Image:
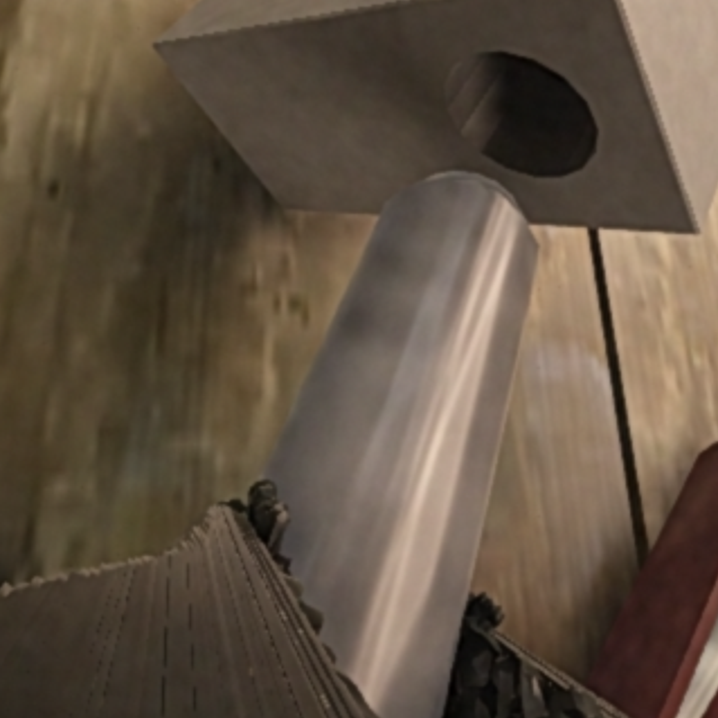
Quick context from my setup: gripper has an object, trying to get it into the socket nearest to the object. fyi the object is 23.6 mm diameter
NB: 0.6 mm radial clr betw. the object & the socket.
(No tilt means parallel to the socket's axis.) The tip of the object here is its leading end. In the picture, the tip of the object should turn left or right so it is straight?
right

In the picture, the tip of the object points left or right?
left

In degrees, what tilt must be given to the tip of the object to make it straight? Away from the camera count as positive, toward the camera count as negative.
-13°

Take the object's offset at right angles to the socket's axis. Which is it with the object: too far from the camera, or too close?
Too far from the camera, 9 mm.

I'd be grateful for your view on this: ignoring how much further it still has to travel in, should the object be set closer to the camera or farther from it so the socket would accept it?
closer

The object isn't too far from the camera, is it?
Yes, it is.
